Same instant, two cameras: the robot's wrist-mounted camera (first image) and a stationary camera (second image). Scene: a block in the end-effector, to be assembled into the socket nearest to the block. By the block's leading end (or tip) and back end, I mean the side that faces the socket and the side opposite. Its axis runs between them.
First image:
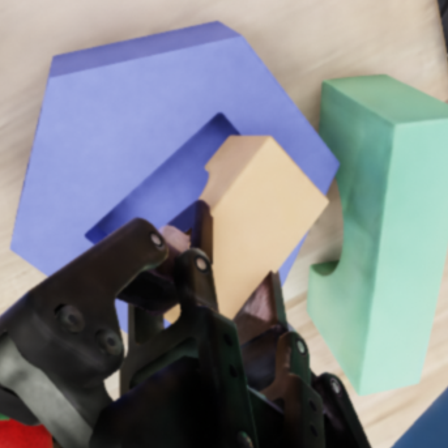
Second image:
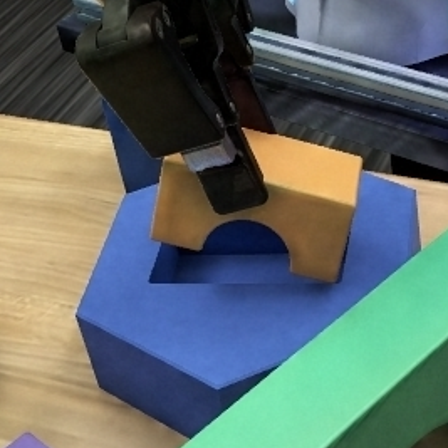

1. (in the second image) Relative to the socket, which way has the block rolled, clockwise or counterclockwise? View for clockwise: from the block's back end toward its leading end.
counterclockwise
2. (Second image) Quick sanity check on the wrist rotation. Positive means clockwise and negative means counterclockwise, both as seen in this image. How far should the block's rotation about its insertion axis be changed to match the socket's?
2°
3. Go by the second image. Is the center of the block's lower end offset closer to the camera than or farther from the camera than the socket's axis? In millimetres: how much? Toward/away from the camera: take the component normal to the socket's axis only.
closer, 9.3 mm
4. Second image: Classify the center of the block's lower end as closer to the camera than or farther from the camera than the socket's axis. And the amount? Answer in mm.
closer, 9.3 mm
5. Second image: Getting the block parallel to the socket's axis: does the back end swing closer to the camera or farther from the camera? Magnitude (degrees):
closer, 1 deg
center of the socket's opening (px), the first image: (181, 205)
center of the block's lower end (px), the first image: (205, 228)
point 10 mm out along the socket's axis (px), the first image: (185, 215)
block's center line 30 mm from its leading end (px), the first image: (233, 240)
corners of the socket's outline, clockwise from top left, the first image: (82, 234), (220, 110), (277, 176), (148, 287)
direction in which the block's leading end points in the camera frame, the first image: [-0.40, -0.14, 0.91]
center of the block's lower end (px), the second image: (249, 236)
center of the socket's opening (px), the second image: (252, 248)
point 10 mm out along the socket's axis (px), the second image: (248, 230)
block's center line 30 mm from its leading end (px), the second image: (264, 176)
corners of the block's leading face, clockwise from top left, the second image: (167, 190), (342, 232), (336, 285), (148, 241)
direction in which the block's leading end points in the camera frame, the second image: [-0.23, 0.84, 0.49]
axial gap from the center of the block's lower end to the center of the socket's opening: 14.5 mm
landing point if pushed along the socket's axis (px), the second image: (254, 262)
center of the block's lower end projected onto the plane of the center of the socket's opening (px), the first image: (198, 213)
